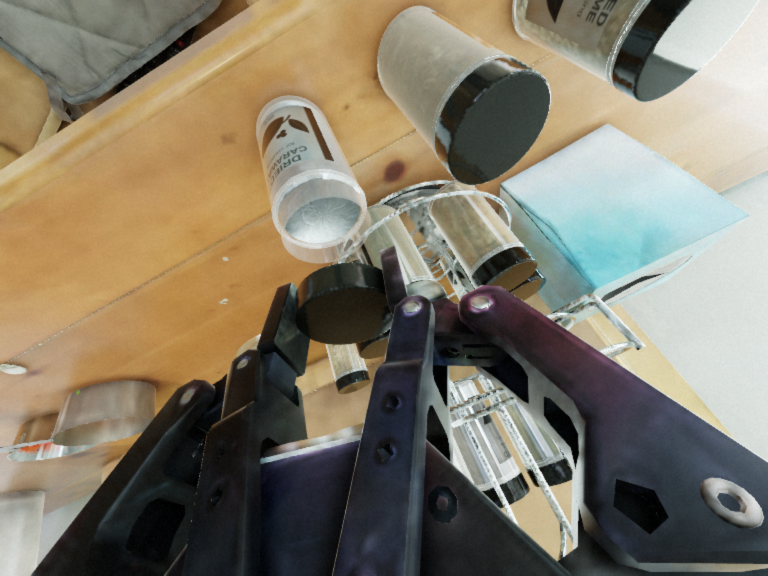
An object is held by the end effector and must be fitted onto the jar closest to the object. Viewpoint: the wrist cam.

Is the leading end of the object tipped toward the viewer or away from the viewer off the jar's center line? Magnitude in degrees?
6° away

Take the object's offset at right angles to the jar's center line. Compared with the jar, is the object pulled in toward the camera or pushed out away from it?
Pushed out

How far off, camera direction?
16.7 mm too far from the camera.

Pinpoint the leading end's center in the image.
(346, 296)

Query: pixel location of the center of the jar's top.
(328, 233)

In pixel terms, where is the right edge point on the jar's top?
(371, 220)

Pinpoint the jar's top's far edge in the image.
(337, 260)

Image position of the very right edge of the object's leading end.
(394, 287)

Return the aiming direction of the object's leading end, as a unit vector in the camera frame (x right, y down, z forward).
[-0.18, -0.77, 0.61]

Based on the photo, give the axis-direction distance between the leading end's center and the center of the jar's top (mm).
24.2

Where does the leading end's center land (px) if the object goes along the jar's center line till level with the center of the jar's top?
(333, 257)

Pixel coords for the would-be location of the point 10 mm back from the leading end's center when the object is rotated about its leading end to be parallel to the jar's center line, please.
(353, 315)
